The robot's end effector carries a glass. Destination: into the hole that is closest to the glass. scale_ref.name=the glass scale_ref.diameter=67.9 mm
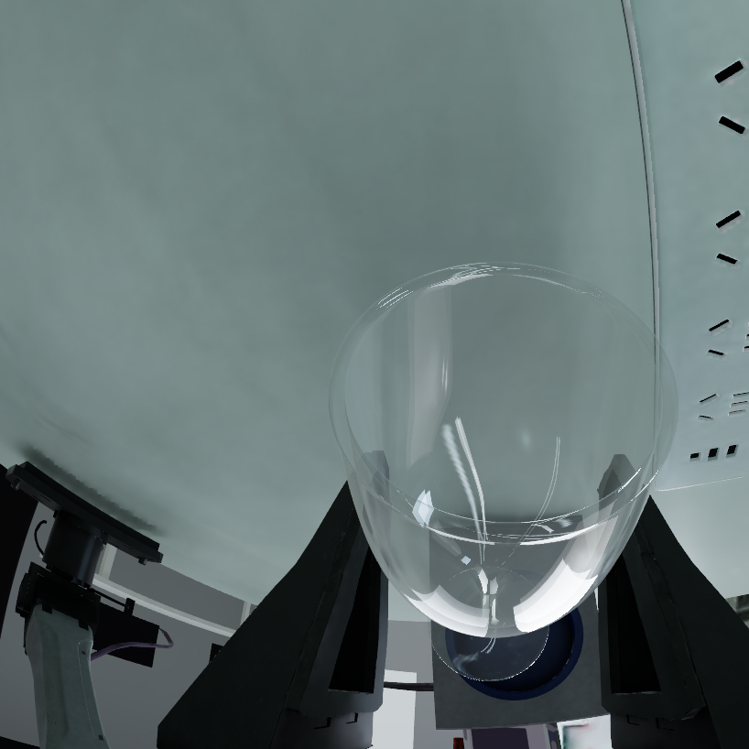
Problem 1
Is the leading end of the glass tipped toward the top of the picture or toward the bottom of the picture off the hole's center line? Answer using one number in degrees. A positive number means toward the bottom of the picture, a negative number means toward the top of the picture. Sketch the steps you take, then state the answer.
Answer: Leading end at (488, 623)
50 mm back along its center line: (489, 606)
If it were straight, that would be at (478, 608)
The difference has a component of 1.7 px toward the top of the picture
At about 2.07 px/mm, that's 1.7 / 2.07 = 0.8 mm
Its back end leans asin(0.8 / 50) = 1° that way, so its leading end points toward the bottom of the picture
=> 1

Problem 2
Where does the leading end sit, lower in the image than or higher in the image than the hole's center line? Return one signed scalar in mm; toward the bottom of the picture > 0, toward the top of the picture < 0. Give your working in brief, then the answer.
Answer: Leading end at (488, 623), hole at (513, 633)
Gap along the axis ≈ 4.0 mm
Pushed straight in, it lands at (489, 624)
Its miss has a component of 9.7 px toward the top of the picture
Scale that way ≈ 1.67 px/mm
Offset = 9.7 / 1.67 = 5.8 mm
=> -5.8

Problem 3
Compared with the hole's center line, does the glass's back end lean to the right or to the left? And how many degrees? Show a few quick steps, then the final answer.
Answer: Leading end at (488, 623)
50 mm back along its center line: (489, 606)
If it were straight, that would be at (478, 608)
The difference has a component of 11.1 px to the right
At about 2.17 px/mm, that's 11.1 / 2.17 = 5.1 mm
Its back end leans asin(5.1 / 50) = 6° that way, so its leading end points to the left
=> 6 degrees right

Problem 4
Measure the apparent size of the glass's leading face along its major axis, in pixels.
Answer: 121

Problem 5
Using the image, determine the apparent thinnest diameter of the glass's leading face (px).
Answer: 113

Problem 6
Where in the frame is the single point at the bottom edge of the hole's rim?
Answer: (514, 692)

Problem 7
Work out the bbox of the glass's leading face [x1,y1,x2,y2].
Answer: [428, 567, 548, 681]

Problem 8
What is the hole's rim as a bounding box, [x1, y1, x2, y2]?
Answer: [453, 577, 574, 691]

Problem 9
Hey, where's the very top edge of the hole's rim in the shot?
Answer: (513, 577)
